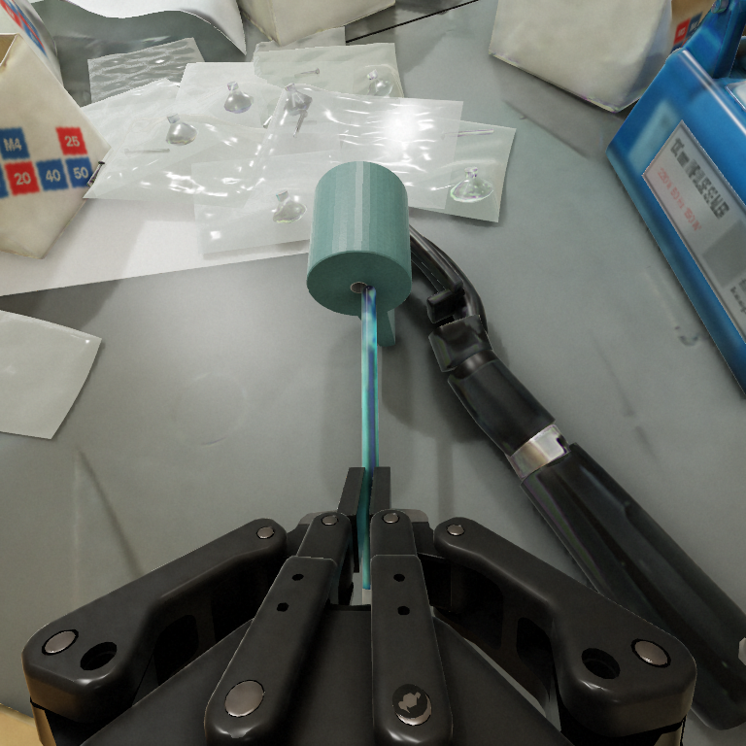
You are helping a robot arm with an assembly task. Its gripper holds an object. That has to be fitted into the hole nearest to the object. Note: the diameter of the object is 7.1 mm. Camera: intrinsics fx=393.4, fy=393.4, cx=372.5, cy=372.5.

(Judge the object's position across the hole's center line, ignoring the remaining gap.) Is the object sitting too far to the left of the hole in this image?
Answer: No

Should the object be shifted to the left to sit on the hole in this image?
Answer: Yes

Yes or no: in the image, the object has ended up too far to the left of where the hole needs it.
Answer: No

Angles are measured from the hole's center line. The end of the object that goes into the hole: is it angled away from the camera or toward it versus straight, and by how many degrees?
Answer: Toward the camera, 5°

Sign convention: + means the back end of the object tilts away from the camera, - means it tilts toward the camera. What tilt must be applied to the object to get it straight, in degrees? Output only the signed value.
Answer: -5

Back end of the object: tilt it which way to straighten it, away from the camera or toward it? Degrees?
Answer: Toward the camera, 5°
